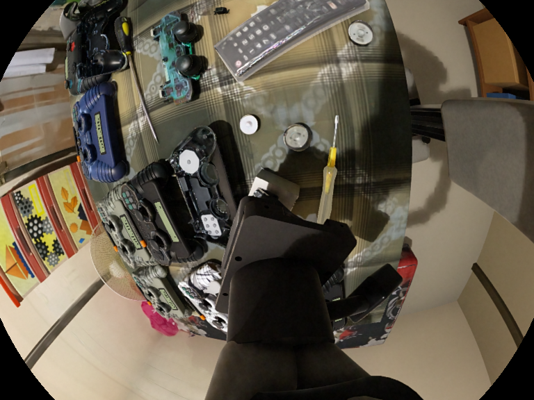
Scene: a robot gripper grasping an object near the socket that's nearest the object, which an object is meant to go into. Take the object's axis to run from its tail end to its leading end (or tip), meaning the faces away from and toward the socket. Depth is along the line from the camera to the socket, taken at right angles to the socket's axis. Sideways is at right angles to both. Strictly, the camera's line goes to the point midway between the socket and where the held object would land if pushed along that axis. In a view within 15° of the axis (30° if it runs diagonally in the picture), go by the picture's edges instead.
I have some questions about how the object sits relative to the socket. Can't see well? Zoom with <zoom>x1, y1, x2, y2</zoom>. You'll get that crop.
<zoom>220, 140, 320, 240</zoom>
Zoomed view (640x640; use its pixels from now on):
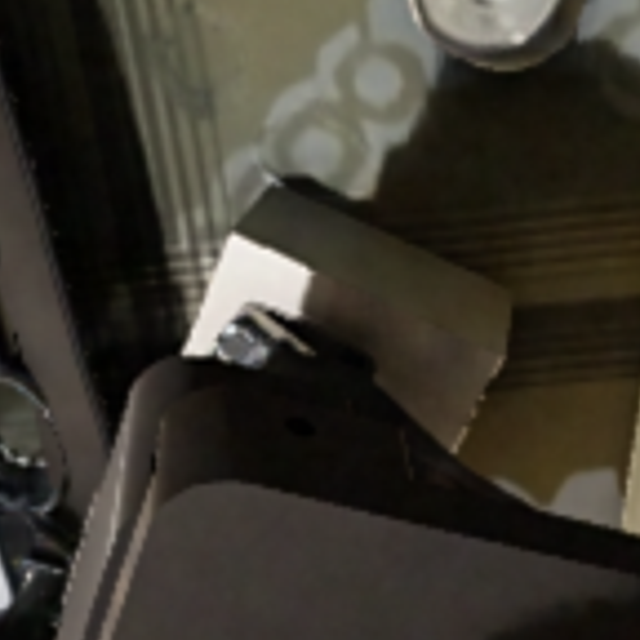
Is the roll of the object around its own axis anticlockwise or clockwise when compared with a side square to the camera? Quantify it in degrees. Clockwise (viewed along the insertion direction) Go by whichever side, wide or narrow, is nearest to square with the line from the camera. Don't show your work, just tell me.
clockwise, 9°
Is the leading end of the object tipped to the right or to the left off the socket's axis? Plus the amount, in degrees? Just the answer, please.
0°
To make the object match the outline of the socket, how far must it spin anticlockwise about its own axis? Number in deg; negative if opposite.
14
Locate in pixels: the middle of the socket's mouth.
[295, 366]
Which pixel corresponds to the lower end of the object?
[273, 358]
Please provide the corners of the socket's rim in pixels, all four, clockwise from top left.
[249, 300], [374, 356], [339, 430], [218, 375]
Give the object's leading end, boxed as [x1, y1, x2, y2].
[214, 305, 333, 409]
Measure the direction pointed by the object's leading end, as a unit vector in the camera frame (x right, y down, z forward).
[0.20, -0.40, 0.89]
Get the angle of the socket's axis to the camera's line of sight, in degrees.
26°
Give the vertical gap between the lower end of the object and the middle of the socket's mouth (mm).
0 mm
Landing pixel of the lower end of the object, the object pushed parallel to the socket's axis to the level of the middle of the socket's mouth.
[274, 357]
